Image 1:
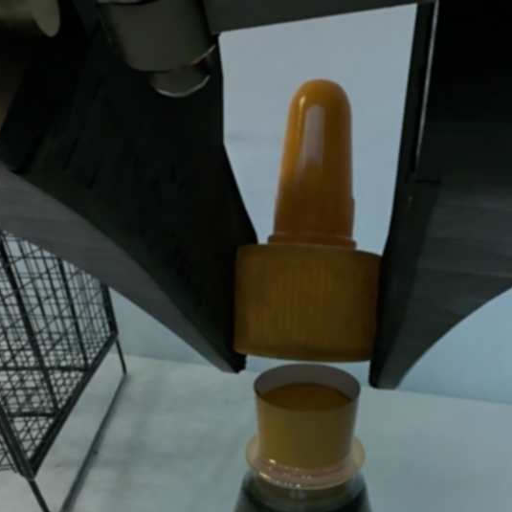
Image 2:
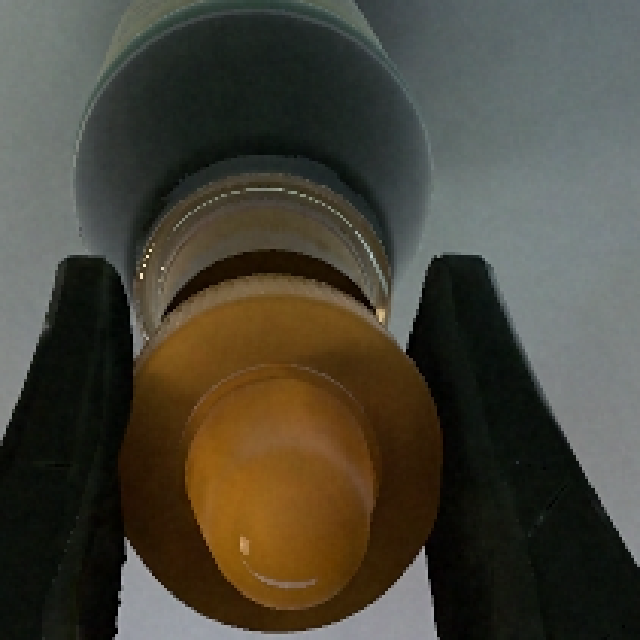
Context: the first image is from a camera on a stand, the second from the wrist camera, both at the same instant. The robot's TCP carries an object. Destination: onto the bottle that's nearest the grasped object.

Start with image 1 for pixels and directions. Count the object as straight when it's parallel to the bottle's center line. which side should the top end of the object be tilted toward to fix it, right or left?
left

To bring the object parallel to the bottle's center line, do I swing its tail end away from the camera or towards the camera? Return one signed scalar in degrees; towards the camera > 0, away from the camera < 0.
16

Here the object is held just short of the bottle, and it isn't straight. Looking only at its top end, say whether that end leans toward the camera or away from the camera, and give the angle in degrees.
Away from the camera, 16°

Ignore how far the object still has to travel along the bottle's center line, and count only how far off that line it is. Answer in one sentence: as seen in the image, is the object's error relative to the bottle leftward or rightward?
Its error is leftward.

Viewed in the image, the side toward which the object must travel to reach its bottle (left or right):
Right

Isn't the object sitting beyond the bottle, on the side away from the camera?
No

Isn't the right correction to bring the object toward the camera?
No
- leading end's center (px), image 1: (305, 352)
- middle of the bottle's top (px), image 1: (307, 385)
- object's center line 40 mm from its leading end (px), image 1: (319, 125)
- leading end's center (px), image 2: (271, 426)
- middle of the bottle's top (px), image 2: (269, 360)
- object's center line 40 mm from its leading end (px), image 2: (287, 520)
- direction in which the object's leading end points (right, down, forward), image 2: [-0.01, 0.06, 1.00]
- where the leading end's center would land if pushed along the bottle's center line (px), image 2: (268, 388)
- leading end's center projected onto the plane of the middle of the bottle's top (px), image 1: (304, 391)

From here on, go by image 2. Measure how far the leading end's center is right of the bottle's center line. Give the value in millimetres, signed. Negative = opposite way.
-0.4
